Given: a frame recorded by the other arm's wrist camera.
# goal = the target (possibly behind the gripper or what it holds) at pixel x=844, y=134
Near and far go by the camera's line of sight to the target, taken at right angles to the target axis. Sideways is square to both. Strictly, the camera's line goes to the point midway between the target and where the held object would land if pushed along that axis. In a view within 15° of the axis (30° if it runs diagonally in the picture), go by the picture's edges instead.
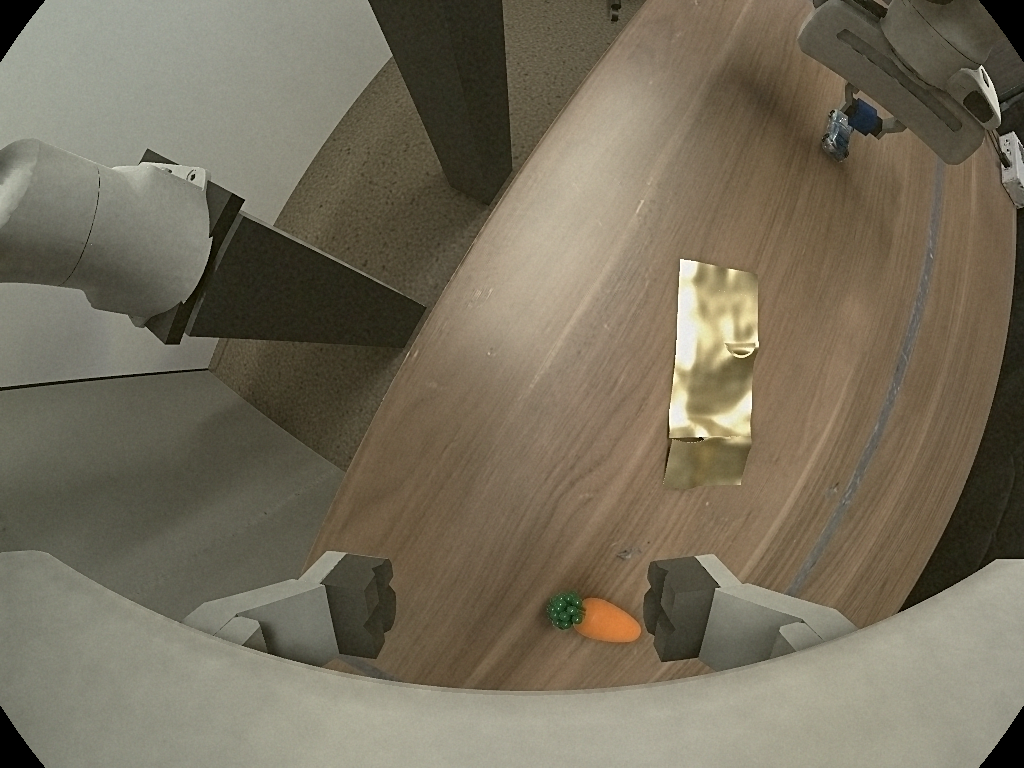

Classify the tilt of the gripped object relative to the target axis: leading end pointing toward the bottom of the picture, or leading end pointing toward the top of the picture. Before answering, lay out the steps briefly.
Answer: Leading end at [857, 123]
20 mm back along its center line: [865, 113]
If it were straight, that would be at [868, 115]
The difference has a component of 3.1 px toward the top of the picture
At about 0.99 px/mm, that's 3.1 / 0.99 = 3.1 mm
Its back end leans asin(3.1 / 20) = 9° that way, so its leading end points toward the bottom of the picture
Answer: Down

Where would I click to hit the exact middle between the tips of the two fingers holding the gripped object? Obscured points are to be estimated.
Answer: [858, 122]

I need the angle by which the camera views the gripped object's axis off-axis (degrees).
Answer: 54 degrees

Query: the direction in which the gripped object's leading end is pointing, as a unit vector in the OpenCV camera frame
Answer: [0.15, 0.04, 0.99]

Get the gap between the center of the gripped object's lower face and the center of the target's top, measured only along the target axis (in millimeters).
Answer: 25.9 mm

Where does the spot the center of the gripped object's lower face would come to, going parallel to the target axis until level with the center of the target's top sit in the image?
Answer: [843, 132]
